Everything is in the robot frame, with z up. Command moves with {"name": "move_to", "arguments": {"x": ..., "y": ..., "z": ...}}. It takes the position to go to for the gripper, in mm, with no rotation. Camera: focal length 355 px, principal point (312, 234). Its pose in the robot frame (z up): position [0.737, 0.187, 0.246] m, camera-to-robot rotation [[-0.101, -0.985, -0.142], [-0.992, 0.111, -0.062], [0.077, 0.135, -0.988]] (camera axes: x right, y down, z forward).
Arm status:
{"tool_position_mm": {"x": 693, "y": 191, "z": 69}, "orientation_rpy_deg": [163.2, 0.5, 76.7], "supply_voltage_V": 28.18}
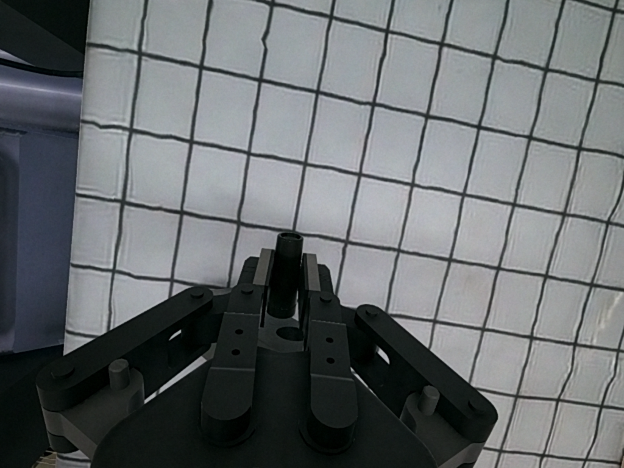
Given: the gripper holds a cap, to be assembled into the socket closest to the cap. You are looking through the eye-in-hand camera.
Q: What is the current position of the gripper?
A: {"x": 693, "y": 191, "z": 69}
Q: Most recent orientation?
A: [163.2, 0.5, 76.7]
